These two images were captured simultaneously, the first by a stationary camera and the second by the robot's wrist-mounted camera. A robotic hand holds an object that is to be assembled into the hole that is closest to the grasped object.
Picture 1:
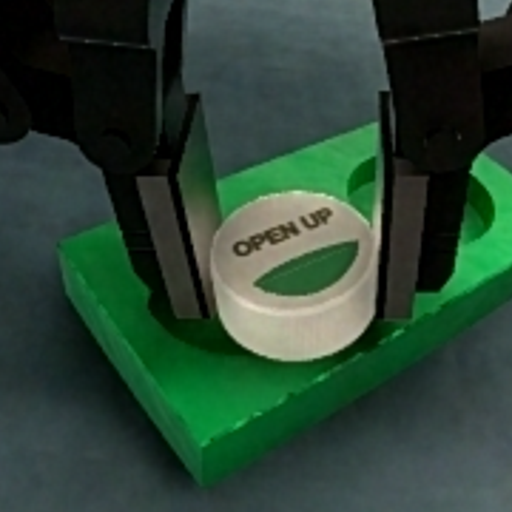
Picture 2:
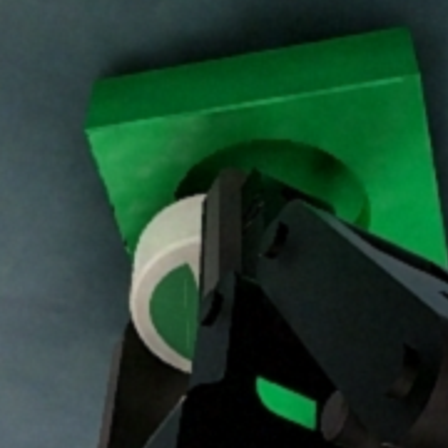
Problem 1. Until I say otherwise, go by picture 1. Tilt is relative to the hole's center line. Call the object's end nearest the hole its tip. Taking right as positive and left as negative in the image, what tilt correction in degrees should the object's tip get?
-8°

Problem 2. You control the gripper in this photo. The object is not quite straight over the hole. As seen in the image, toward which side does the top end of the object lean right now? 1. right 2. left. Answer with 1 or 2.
2

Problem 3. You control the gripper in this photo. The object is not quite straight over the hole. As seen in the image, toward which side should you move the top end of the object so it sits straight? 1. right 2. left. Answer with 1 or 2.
1

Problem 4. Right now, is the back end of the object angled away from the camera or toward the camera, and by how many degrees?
Toward the camera, 4 degrees

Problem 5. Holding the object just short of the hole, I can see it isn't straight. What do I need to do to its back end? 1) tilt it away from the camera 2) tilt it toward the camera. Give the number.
1

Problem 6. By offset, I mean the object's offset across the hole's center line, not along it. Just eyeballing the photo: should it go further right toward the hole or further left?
It should go further left.

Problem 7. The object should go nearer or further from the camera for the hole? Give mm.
Further, 4.5 mm.
